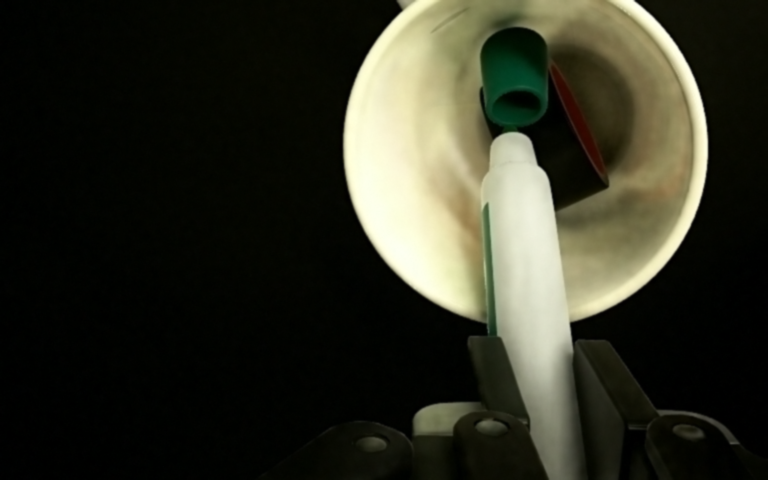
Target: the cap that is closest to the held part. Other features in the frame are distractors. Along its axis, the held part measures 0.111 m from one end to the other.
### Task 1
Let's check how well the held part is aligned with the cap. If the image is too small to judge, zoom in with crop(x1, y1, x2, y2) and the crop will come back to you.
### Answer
crop(430, 60, 620, 250)
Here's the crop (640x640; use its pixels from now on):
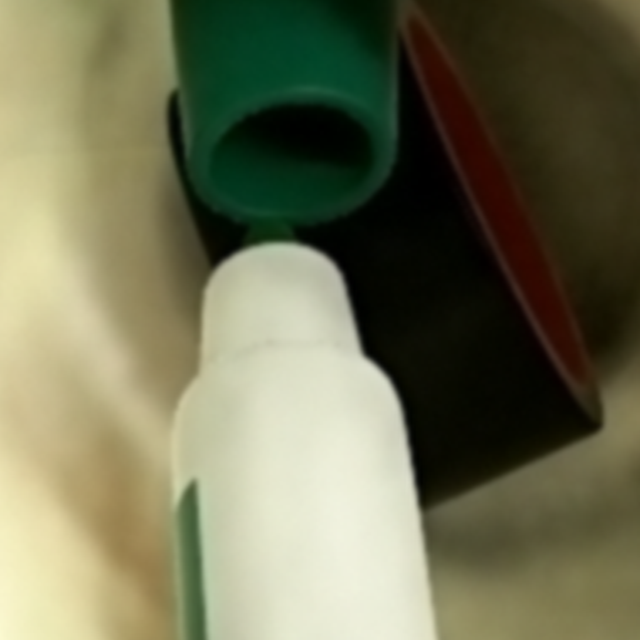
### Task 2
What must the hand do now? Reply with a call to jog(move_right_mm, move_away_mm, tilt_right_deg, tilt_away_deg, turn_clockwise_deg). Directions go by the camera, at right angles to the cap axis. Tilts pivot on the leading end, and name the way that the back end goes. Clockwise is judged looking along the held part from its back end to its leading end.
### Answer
jog(1.9, -3.9, -3, 5, 0)
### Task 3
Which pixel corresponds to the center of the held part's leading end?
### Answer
(268, 231)
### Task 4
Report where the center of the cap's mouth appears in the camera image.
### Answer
(291, 162)
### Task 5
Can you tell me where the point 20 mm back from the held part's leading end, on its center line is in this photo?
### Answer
(285, 408)
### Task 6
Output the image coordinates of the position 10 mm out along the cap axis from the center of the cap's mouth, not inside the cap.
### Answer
(292, 255)
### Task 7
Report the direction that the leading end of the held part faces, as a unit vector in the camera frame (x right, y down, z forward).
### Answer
[0.04, -0.76, 0.64]
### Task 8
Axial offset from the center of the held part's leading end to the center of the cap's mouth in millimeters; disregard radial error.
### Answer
4 mm
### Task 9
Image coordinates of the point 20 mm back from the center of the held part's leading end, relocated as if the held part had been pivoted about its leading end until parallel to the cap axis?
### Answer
(269, 424)
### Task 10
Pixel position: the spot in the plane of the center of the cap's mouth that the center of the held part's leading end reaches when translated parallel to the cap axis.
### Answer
(268, 196)
